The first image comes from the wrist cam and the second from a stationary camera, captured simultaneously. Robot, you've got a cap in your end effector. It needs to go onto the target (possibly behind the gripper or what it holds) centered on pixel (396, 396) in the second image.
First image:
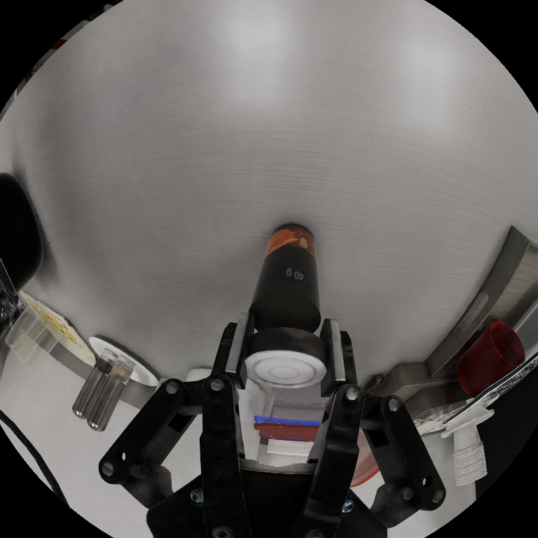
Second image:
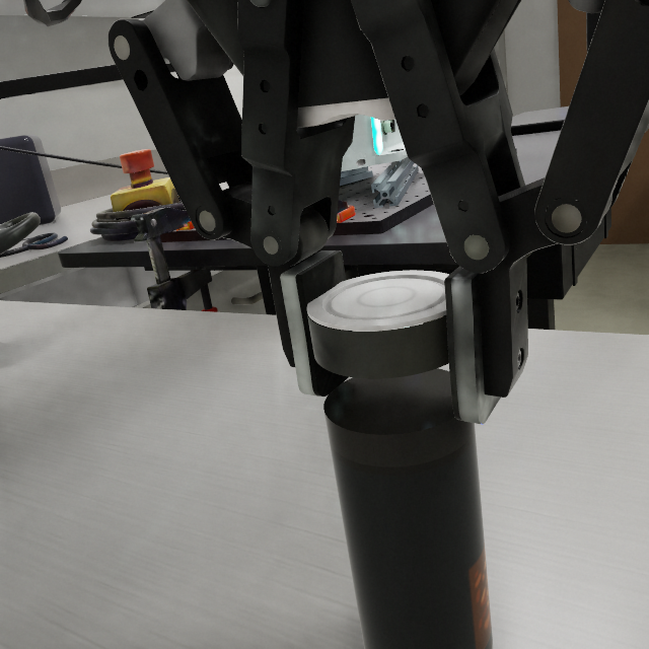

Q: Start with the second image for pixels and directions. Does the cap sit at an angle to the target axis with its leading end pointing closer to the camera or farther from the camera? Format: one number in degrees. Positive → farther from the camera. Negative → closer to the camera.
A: 1
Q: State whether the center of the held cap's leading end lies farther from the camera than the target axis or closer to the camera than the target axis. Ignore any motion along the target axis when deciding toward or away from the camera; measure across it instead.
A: closer
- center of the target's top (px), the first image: x=284, y=320
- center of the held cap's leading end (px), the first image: x=286, y=350
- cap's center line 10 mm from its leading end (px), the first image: x=284, y=368
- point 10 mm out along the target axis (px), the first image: x=282, y=334
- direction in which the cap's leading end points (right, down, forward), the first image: [0.12, -0.60, 0.79]
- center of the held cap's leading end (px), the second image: x=392, y=342
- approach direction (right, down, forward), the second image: [0.15, 0.93, 0.33]
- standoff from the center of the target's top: 18 mm
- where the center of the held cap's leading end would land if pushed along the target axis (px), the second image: x=399, y=404
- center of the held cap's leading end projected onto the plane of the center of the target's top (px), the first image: x=288, y=324
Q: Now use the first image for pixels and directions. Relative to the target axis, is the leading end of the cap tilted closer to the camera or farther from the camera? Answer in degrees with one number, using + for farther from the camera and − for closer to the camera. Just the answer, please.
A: -1
